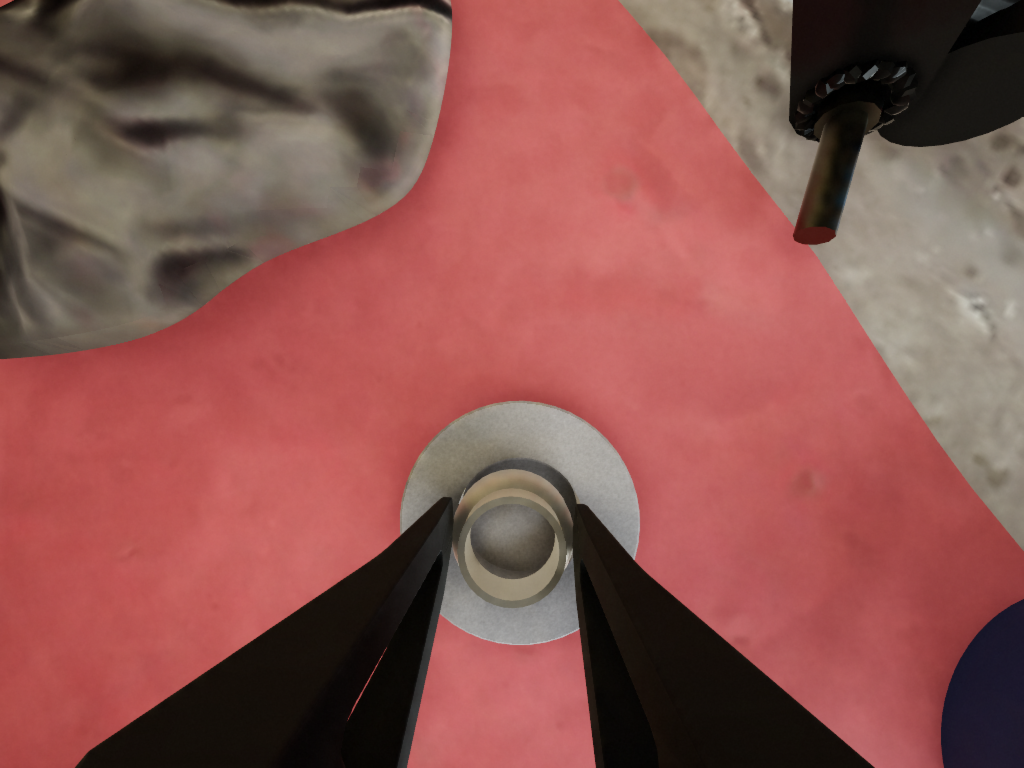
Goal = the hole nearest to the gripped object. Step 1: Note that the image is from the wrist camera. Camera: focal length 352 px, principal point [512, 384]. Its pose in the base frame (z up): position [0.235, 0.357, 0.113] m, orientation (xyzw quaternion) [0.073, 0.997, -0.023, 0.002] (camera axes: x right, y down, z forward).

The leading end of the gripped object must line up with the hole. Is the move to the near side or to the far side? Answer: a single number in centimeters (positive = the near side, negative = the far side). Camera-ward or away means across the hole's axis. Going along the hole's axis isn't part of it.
0.0
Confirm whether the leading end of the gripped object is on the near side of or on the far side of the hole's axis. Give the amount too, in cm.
0.0 cm
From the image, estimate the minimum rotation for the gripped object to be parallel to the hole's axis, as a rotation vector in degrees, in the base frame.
[0, -1, 0]
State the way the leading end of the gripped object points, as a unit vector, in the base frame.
[-0.01, 0.00, -1.00]
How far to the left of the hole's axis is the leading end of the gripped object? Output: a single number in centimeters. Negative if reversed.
+0.2
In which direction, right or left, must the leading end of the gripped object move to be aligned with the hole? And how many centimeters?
right, 0.2 cm
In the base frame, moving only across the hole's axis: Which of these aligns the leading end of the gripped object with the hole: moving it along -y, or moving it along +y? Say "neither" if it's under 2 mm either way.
neither
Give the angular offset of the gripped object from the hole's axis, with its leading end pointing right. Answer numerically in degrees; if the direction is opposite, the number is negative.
+1
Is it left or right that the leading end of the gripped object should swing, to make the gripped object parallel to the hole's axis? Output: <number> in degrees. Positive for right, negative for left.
-1
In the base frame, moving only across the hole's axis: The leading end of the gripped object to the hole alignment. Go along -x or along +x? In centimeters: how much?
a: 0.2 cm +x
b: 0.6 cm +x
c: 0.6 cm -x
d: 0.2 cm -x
d
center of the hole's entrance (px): [519, 521]
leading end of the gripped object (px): [512, 528]
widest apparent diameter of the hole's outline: 129 px
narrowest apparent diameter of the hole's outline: 126 px
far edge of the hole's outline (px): [520, 586]
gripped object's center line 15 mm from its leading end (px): [512, 547]
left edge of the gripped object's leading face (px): [454, 528]
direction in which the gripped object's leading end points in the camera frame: [0.02, 0.05, 1.00]
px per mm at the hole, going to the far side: 3.0
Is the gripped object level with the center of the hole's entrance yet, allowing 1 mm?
no
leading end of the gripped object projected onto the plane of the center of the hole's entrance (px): [512, 523]
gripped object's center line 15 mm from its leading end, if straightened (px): [512, 547]
